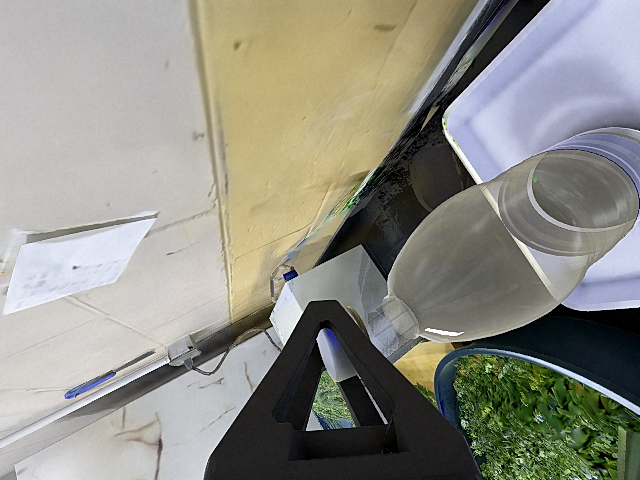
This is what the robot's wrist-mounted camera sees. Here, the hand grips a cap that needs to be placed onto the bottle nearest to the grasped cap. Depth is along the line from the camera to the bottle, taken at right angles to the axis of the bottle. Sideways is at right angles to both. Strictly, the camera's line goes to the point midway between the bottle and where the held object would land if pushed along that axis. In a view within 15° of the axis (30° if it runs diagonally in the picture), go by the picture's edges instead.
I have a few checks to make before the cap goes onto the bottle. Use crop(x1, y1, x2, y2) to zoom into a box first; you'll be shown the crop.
crop(310, 280, 430, 400)
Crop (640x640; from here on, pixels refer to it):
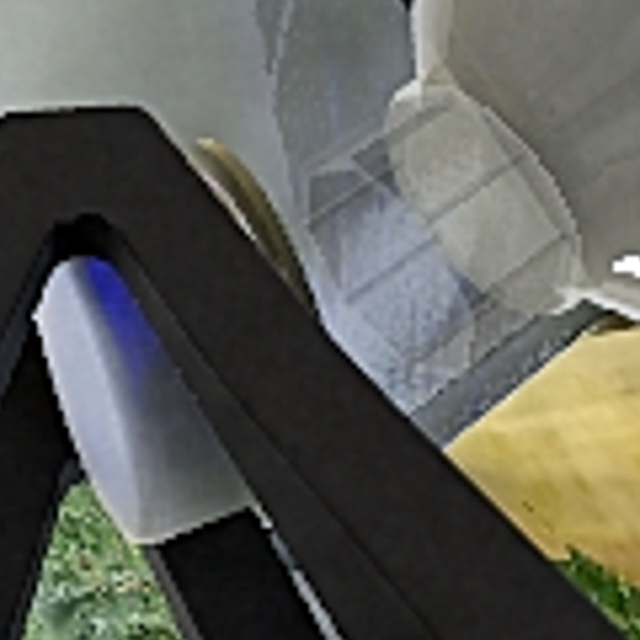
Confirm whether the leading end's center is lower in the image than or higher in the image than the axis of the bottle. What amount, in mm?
3.0 mm higher
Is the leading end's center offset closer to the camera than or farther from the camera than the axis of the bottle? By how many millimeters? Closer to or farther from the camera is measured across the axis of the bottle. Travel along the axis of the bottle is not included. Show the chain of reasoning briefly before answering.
Leading end at [259, 312], bottle at [380, 267]
Gap along the axis ≈ 16.7 mm
Pushed straight on, it lands at [387, 223]
Its miss has a component of 31.5 px closer to the camera
Scale that way ≈ 4.69 px/mm
Offset = 31.5 / 4.69 = 6.7 mm
Answer: 6.7 mm closer
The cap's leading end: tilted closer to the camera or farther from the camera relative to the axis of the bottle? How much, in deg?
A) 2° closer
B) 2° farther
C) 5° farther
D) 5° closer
D
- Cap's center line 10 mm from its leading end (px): [161, 346]
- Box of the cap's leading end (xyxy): [187, 140, 347, 494]
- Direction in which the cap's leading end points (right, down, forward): [0.94, -0.22, 0.26]
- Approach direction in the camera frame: [0.82, -0.37, 0.43]
